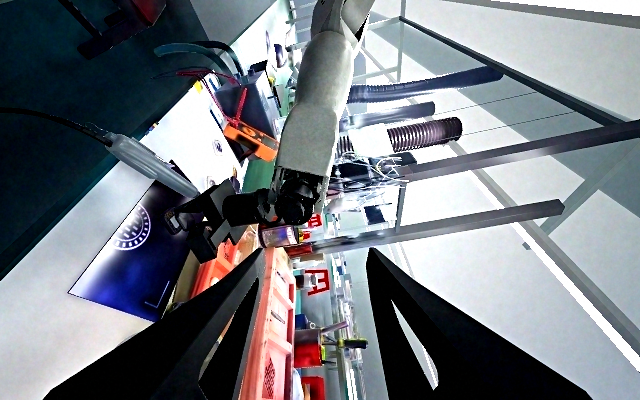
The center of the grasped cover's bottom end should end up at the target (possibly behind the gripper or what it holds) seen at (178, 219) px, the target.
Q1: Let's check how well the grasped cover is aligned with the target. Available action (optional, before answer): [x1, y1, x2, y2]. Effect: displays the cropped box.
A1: [130, 170, 230, 270]
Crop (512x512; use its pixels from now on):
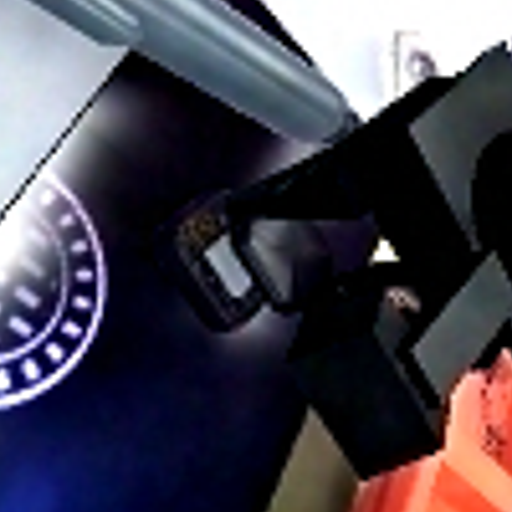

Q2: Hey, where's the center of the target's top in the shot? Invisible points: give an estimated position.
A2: [247, 255]

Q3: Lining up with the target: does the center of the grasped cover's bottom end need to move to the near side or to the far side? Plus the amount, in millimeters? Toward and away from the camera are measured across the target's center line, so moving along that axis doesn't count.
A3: Unclear from this view: probably between 5 mm to the near side and 5 mm to the far side. I'd look again from closer, or from another side.

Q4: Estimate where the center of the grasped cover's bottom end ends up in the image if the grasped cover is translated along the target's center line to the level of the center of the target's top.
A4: [253, 255]

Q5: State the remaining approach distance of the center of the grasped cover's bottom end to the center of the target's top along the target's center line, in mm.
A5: 11 mm

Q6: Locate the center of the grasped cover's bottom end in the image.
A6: [281, 250]
